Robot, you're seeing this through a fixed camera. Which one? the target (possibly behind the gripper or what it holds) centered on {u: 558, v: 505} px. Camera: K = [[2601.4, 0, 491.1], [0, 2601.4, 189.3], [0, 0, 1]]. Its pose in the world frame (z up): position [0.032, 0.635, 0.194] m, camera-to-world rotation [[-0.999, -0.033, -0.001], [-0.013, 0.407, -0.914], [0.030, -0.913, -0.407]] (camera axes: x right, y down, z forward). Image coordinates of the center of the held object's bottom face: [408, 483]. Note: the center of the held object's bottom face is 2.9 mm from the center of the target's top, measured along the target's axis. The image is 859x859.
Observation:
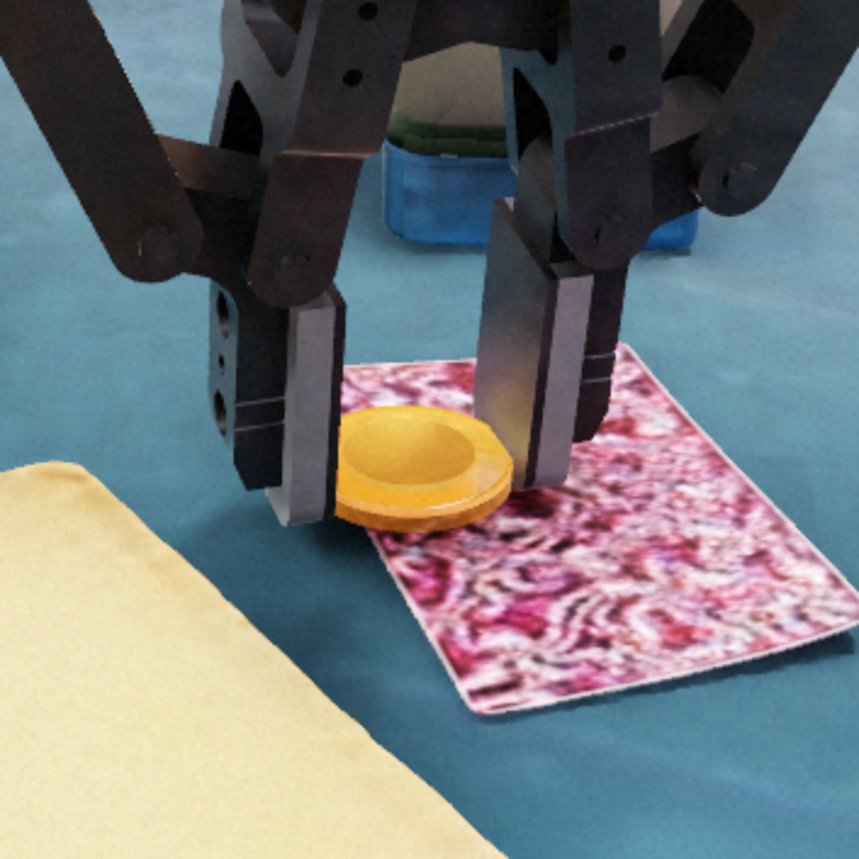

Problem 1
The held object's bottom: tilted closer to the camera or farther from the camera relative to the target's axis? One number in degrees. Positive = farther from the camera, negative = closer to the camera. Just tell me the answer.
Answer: 0

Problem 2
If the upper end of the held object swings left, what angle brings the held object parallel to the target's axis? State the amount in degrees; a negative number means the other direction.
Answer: 1

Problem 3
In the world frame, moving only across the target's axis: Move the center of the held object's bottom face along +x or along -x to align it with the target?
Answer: -x

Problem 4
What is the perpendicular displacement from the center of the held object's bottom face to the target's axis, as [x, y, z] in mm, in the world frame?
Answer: [-21.5, -0.2, 0.0]

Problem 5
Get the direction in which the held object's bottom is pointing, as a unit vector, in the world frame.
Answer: [0.01, 0.00, -1.00]
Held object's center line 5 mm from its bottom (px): [409, 453]
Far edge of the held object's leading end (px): [412, 432]
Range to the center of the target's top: 37.5 cm
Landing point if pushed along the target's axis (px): [407, 501]
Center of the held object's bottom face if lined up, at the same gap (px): [558, 487]
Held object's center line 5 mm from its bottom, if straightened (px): [408, 452]
